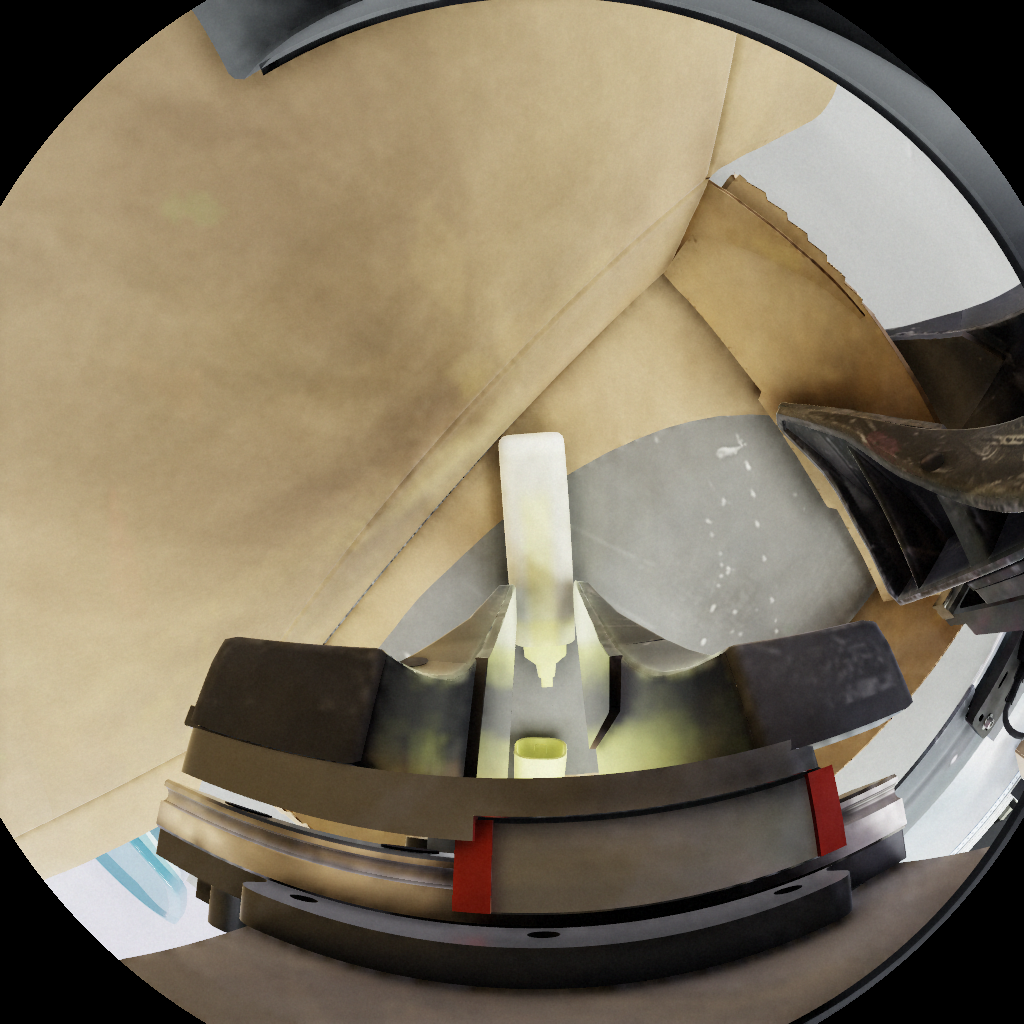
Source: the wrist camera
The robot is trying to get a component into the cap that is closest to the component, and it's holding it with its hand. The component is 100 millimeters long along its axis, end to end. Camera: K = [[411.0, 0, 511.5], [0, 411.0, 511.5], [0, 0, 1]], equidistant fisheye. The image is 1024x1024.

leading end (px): (547, 686)
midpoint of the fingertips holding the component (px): (541, 580)
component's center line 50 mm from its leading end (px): (540, 571)
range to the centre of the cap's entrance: 19.4 cm
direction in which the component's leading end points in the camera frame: [0.08, 0.98, 0.16]
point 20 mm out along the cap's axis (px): (542, 714)
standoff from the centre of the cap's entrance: 35 mm
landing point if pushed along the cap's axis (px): (544, 748)
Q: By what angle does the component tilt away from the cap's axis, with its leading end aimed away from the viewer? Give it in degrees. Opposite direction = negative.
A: 1
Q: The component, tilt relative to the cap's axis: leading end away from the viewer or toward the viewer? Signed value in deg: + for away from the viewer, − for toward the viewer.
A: 1
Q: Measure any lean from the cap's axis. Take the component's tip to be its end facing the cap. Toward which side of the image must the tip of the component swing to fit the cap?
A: Left
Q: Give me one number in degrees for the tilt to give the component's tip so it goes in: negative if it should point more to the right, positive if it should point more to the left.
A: +4°
